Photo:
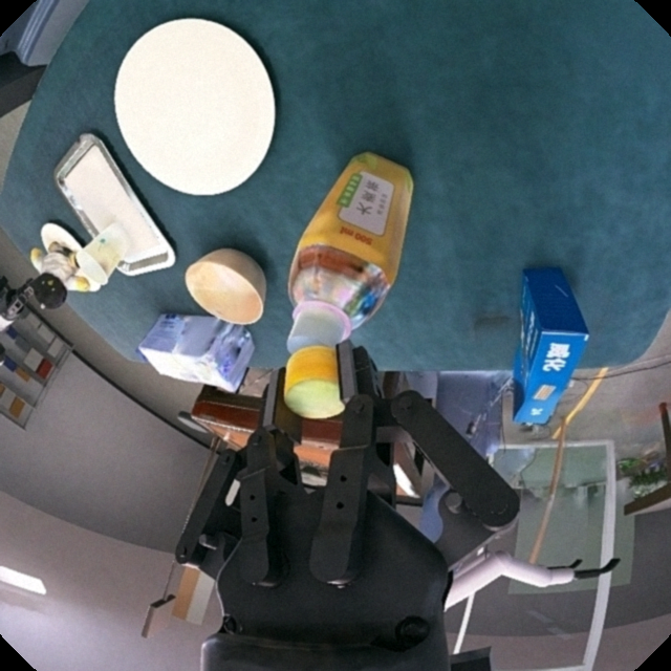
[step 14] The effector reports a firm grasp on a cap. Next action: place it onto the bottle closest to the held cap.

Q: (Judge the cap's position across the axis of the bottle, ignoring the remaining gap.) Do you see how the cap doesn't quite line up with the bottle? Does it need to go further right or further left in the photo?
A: It needs to go further left.
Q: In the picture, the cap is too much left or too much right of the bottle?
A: Too much right
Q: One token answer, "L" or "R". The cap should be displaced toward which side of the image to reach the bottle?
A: L
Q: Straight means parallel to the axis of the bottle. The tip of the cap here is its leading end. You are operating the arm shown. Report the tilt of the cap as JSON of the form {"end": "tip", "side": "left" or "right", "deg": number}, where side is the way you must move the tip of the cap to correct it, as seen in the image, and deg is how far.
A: {"end": "tip", "side": "right", "deg": 13}
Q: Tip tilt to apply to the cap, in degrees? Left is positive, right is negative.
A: -13°
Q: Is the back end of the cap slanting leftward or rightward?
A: It slants rightward.
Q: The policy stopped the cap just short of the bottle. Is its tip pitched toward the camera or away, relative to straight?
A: Its tip is pitched away from the camera.
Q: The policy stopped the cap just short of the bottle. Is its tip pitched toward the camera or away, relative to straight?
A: Its tip is pitched away from the camera.
